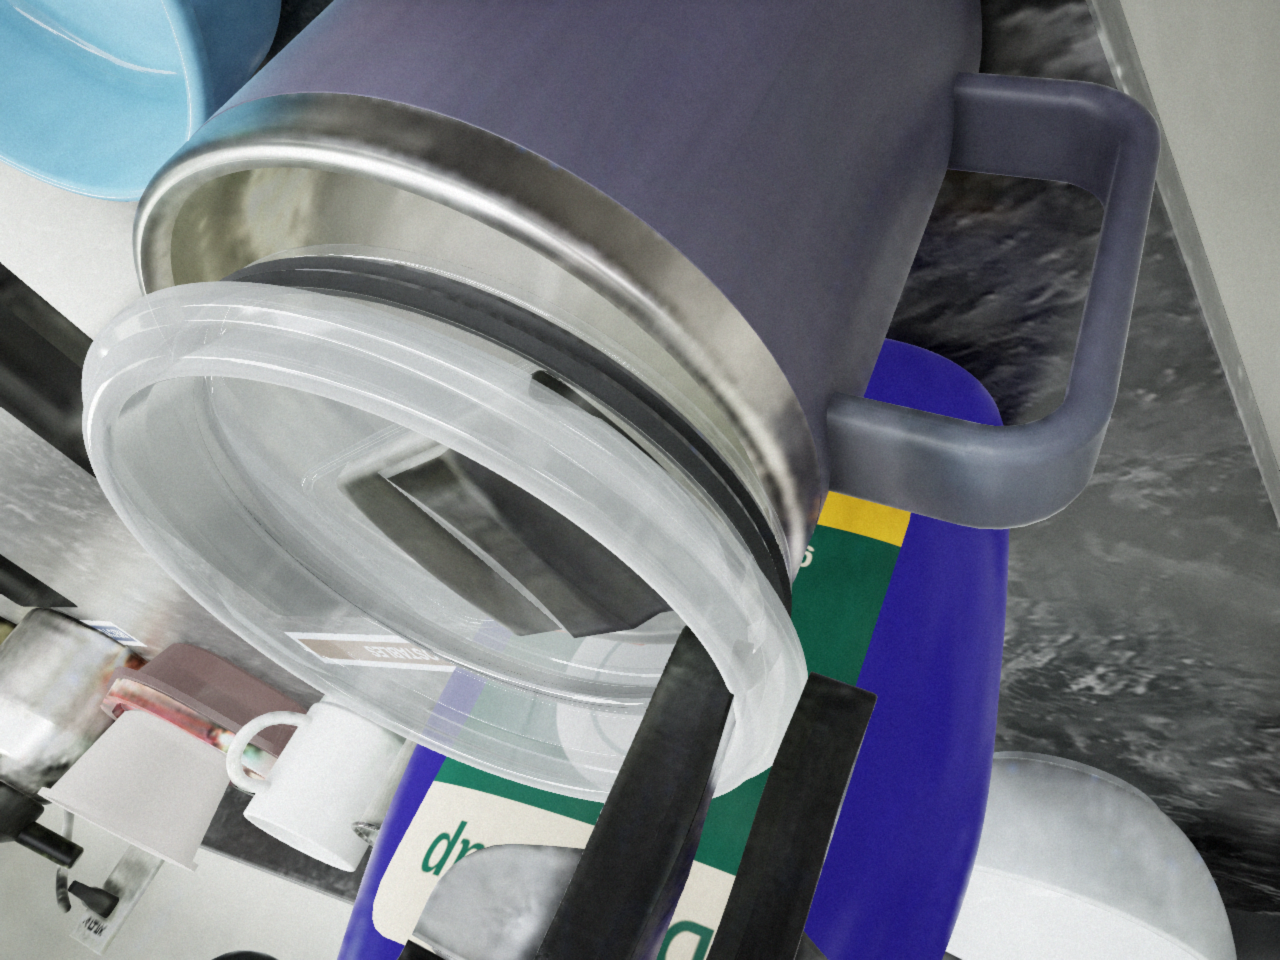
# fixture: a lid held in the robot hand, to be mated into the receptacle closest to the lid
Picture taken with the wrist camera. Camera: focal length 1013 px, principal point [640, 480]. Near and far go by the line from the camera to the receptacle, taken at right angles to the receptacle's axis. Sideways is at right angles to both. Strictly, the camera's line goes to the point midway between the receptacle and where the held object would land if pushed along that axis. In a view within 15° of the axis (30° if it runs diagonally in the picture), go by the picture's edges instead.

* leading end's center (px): [489, 499]
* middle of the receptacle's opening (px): [454, 451]
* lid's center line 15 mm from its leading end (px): [431, 596]
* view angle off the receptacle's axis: 63.0 deg
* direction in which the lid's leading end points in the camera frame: [0.37, -0.74, 0.56]
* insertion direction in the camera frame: [0.39, -0.77, 0.51]
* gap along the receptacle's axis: 3.3 mm
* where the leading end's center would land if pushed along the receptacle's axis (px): [501, 479]
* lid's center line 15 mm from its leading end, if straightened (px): [430, 599]

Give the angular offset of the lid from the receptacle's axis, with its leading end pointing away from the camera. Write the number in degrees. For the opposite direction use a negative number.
3.5
